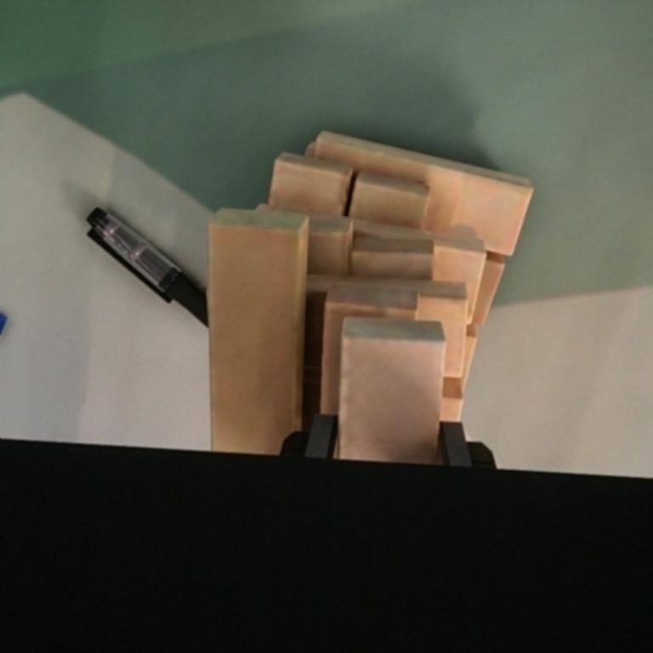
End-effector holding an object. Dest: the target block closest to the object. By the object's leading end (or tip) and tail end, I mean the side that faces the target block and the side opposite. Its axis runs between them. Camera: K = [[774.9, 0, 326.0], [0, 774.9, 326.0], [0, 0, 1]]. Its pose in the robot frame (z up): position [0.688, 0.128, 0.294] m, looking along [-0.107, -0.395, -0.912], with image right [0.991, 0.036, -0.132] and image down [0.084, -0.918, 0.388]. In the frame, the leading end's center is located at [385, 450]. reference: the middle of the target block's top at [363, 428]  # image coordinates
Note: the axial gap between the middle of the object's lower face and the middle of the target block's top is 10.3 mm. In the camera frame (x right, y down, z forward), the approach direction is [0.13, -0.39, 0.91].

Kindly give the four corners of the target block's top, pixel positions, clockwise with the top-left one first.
[322, 300], [419, 308], [398, 542], [314, 532]
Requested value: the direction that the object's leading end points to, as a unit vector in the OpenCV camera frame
[0.07, -0.33, 0.94]
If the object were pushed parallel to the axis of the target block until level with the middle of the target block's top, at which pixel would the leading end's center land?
[387, 430]
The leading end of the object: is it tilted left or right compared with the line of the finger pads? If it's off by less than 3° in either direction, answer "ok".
ok
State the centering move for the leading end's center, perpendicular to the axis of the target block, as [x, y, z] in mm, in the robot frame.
[-6.9, -0.3, 0.0]
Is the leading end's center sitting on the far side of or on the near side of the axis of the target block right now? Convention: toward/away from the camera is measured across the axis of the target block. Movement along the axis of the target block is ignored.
near side
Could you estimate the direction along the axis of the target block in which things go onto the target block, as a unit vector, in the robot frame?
[0.00, 0.00, -1.00]
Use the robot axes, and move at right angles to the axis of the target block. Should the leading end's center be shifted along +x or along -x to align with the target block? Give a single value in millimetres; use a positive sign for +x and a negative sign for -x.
-6.9
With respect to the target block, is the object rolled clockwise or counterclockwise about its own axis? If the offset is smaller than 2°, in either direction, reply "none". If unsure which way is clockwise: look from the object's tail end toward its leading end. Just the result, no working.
none
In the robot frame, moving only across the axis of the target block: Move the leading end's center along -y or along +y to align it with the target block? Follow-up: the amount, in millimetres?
0.3 mm -y
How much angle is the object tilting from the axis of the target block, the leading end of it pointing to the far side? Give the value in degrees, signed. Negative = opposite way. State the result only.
4
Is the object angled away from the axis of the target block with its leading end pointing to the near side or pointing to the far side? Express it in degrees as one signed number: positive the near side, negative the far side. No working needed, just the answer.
-4
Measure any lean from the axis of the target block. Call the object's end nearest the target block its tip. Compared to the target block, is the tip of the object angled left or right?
Left.
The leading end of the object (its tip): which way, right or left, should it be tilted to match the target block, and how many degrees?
Right, 3°
